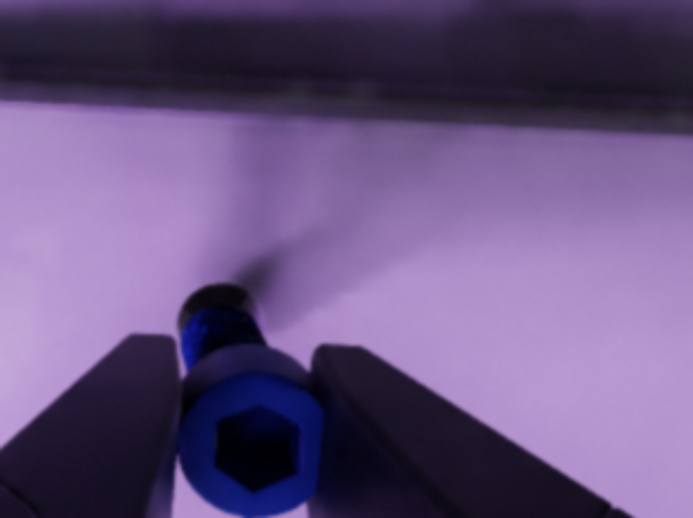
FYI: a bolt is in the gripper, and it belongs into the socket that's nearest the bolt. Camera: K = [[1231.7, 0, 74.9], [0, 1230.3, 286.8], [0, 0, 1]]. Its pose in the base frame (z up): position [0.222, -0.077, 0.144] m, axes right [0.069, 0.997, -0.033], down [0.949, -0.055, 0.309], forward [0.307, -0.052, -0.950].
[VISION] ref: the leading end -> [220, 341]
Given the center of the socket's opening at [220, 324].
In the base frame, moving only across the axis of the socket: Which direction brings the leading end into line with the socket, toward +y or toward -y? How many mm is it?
+y, 0.4 mm
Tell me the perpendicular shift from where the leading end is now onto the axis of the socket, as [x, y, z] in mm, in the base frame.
[0.0, 0.4, 0.0]
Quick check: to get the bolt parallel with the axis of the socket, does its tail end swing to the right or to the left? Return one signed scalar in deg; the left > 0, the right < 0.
0
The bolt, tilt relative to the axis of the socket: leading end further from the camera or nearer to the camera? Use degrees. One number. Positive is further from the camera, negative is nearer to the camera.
3
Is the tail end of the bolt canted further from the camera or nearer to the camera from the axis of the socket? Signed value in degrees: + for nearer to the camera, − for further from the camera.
3
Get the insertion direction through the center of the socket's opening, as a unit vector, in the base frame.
[0.00, 0.00, -1.00]
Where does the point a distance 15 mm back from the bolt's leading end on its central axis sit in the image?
[231, 391]
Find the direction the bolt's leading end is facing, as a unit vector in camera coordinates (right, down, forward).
[0.05, -0.26, 0.96]
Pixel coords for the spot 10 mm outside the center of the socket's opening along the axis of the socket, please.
[228, 358]
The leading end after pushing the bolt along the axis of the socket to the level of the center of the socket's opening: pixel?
[216, 324]
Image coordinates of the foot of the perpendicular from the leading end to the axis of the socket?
[224, 341]
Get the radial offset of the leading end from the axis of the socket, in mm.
0.4 mm
